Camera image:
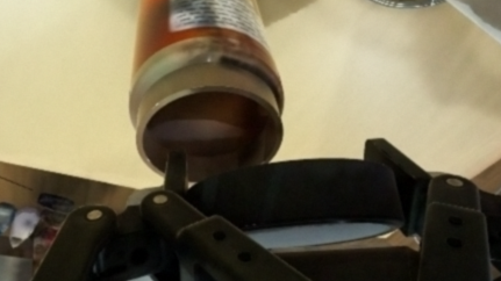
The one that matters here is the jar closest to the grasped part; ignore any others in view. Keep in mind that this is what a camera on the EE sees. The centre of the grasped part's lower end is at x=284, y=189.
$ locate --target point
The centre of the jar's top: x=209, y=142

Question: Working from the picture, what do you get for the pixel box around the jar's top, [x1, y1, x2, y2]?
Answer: [137, 85, 283, 186]
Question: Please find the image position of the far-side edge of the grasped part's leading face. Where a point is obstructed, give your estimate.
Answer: x=282, y=208
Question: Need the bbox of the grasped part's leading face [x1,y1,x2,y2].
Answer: [184, 157, 393, 210]
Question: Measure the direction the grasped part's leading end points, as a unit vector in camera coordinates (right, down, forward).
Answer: [-0.06, -0.92, 0.38]
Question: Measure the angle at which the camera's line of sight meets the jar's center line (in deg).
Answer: 47.8 degrees
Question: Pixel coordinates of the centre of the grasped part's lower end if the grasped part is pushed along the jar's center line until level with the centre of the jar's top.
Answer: x=267, y=123
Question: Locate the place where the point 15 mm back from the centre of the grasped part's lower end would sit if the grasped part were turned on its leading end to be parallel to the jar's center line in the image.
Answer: x=293, y=225
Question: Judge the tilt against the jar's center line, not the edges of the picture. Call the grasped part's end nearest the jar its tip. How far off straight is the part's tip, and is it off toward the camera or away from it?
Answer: 21.6°, toward the camera
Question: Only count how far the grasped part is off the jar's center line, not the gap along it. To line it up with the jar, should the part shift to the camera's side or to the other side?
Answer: the other side
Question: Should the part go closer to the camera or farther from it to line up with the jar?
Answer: Farther
